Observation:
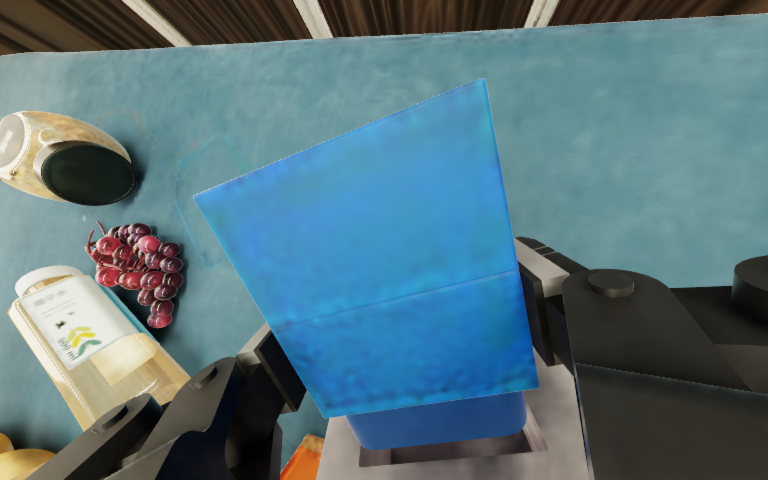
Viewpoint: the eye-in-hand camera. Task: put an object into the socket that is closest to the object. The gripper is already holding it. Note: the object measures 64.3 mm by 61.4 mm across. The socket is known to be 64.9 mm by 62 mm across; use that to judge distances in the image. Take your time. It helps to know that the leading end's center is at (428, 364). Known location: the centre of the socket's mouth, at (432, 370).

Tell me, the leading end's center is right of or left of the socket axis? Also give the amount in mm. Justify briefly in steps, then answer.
Leading end at (428, 364), socket at (432, 370)
Gap along the axis ≈ 6.4 mm
Pushed straight in, it lands at (431, 373)
Its miss has a component of 2.0 px left
Scale that way ≈ 2.17 px/mm
Offset = 2.0 / 2.17 = 0.9 mm
Answer: 0.9 mm left
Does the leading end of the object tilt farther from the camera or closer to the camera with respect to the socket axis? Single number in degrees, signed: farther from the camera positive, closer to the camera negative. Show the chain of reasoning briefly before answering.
If it were straight, the object would be seen about 35° from end-on
It's seen about 42° from end-on
Its back end leans 42 - 35 = 7° farther from the camera, so its leading end points closer to the camera
Answer: -7
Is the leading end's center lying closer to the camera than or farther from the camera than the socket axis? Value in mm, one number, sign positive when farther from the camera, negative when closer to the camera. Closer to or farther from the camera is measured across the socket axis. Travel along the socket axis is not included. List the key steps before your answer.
Leading end at (428, 364), socket at (432, 370)
Gap along the axis ≈ 6.4 mm
Pushed straight in, it lands at (431, 373)
Its miss has a component of 2.0 px closer to the camera
Scale that way ≈ 2.15 px/mm
Offset = 2.0 / 2.15 = 0.9 mm
Answer: -0.9
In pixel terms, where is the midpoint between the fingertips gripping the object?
(398, 282)
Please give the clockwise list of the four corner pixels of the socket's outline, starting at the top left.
(372, 329), (481, 307), (549, 450), (358, 467)
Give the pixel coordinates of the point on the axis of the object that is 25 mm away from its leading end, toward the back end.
(412, 320)
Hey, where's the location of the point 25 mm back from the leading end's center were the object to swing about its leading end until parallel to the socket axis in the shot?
(413, 326)
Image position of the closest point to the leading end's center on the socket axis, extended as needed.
(429, 362)
